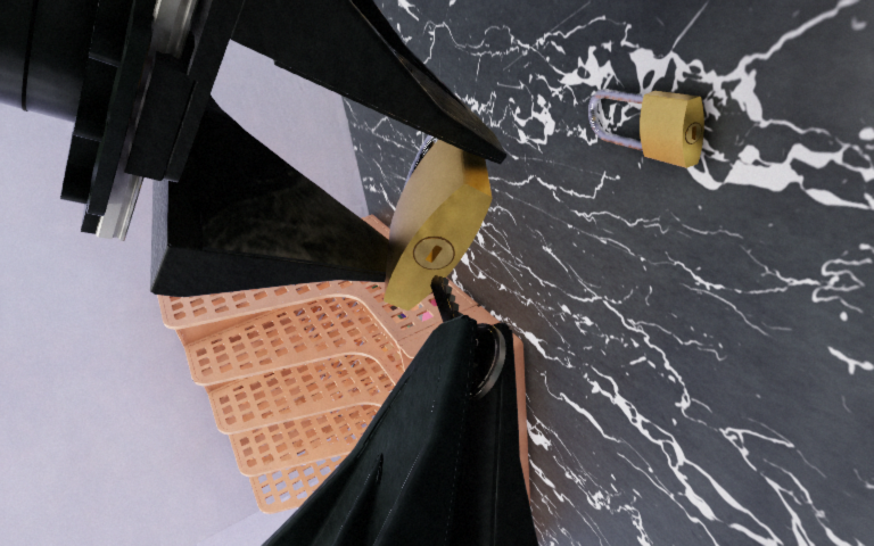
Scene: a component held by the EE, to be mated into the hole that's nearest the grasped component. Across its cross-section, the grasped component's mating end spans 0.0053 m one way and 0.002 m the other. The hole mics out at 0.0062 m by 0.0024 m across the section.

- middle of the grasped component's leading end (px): (435, 278)
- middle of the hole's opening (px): (433, 253)
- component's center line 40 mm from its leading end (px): (477, 389)
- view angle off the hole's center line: 37°
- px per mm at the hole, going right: 3.5
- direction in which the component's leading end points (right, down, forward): [-0.22, -0.56, 0.80]
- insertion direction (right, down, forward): [-0.02, -0.63, 0.77]
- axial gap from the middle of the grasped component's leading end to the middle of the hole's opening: 11 mm
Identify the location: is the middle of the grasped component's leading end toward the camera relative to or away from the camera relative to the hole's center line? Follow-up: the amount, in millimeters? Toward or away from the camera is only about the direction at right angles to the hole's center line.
0 mm
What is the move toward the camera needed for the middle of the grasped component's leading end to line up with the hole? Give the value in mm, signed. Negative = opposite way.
0
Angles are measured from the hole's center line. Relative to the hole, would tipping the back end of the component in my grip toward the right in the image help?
No
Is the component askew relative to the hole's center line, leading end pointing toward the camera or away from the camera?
away
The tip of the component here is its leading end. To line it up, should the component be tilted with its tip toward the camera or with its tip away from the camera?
Tilt it 4° with its tip toward the camera.
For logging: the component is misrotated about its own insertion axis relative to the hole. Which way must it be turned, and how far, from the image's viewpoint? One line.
counterclockwise 10 degrees
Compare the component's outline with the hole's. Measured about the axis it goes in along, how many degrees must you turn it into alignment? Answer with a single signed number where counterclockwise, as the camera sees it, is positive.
+10 degrees
